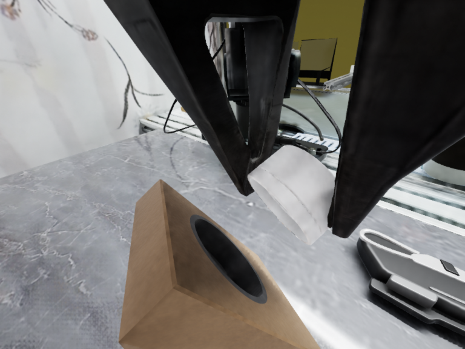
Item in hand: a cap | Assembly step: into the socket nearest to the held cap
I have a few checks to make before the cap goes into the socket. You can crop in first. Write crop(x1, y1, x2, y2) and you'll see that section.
crop(90, 109, 330, 349)
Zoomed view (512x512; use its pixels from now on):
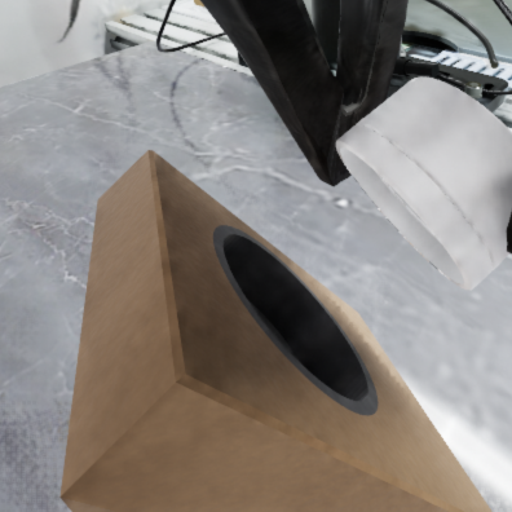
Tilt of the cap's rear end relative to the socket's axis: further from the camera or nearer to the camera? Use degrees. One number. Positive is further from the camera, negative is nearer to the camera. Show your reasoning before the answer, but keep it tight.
If it were straight, the cap would be seen about 93° from end-on
It's seen about 98° from end-on
Its rear end leans 98 - 93 = 5° further from the camera, so its leading end points nearer to the camera
So: +5
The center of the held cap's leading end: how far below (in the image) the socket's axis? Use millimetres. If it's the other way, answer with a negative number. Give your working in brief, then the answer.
Leading end at (396, 213), socket at (295, 308)
Gap along the axis ≈ 23.1 mm
Pushed straight in, it lands at (296, 314)
Its miss has a component of 4.3 px toward the bottom of the picture
Scale that way ≈ 6.28 px/mm
Offset = 4.3 / 6.28 = 0.7 mm
So: +0.7
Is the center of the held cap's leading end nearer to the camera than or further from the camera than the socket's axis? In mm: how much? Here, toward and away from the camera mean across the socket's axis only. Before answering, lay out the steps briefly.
Leading end at (396, 213), socket at (295, 308)
Gap along the axis ≈ 23.1 mm
Pushed straight in, it lands at (296, 314)
Its miss has a component of 3.4 px nearer to the camera
Scale that way ≈ 1.6 px/mm
Offset = 3.4 / 1.6 = 2.1 mm
So: Nearer, 2.1 mm
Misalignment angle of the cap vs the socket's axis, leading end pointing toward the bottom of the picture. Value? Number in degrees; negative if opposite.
-3
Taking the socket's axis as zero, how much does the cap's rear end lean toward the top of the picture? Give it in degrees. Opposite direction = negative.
-3
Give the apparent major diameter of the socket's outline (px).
214 px
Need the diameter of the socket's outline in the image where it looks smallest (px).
55 px
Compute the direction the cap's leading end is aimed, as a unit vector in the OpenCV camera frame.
[-0.76, 0.64, -0.09]
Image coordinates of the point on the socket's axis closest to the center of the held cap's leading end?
(393, 211)
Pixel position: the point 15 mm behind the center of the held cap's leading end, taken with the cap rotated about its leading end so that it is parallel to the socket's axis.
(461, 149)
